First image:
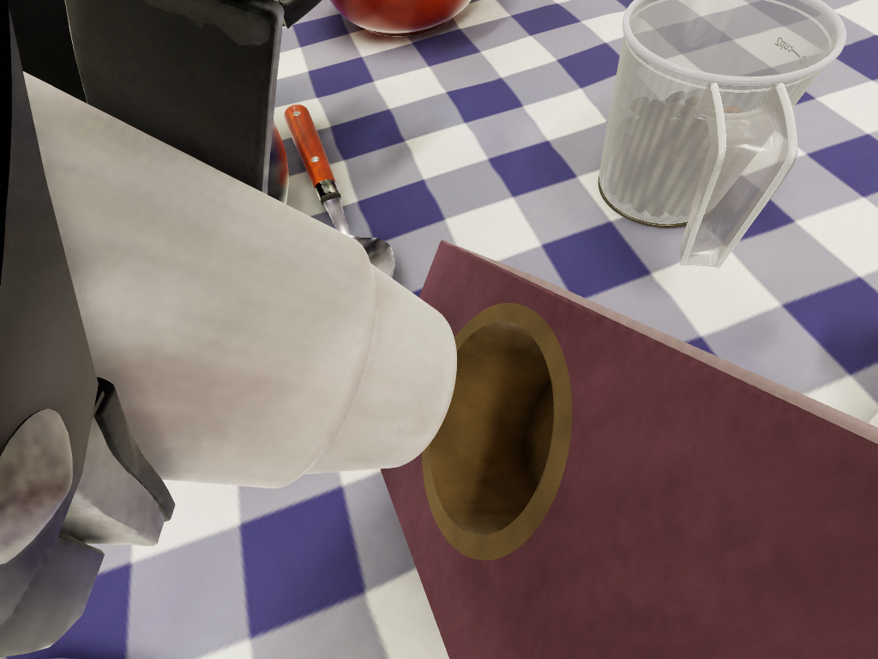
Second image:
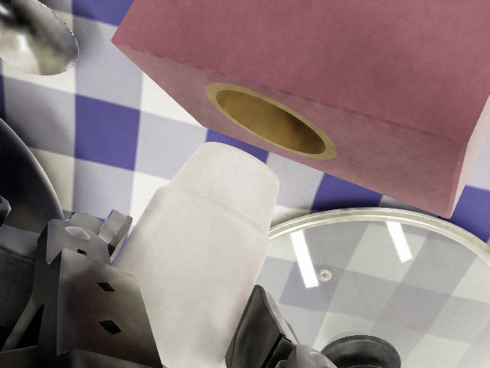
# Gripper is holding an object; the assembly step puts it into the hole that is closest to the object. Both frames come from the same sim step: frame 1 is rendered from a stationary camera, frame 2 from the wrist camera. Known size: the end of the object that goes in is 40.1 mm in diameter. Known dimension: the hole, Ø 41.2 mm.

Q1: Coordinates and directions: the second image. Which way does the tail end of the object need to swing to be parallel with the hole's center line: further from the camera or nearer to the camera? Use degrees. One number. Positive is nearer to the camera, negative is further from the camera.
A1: -7.1

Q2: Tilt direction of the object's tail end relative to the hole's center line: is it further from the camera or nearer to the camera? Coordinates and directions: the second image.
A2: nearer

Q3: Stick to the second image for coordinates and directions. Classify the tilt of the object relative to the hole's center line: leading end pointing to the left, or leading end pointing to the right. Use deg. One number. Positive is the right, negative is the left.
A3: -0.9

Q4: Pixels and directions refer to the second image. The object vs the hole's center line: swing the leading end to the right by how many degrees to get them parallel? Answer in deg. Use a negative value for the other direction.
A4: 0.9

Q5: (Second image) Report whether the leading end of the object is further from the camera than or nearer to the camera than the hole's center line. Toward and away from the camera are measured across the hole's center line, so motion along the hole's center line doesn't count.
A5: nearer

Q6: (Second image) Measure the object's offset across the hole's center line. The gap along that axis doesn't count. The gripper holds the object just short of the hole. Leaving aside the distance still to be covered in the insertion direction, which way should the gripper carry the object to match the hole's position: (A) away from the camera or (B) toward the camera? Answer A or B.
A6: A

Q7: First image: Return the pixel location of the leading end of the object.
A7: [413, 386]

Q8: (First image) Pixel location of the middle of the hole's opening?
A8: [480, 421]

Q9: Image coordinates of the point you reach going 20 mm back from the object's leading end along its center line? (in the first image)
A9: [309, 356]

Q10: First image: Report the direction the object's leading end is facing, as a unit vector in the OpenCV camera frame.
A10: [0.80, 0.31, 0.52]

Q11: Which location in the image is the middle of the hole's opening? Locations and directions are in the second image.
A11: [269, 124]

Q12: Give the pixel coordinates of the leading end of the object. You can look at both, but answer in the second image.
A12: [241, 161]

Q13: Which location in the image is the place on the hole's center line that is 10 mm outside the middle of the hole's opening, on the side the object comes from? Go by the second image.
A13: [256, 150]

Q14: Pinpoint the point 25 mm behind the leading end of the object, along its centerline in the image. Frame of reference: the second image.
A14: [207, 230]

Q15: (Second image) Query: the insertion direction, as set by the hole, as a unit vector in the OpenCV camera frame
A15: [0.46, -0.88, 0.12]

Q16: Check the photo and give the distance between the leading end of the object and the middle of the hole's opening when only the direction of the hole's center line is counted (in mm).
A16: 16.4 mm

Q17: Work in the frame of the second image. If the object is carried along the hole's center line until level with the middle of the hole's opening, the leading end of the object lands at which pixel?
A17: [264, 118]

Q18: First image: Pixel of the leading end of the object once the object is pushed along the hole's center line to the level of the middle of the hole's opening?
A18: [487, 402]
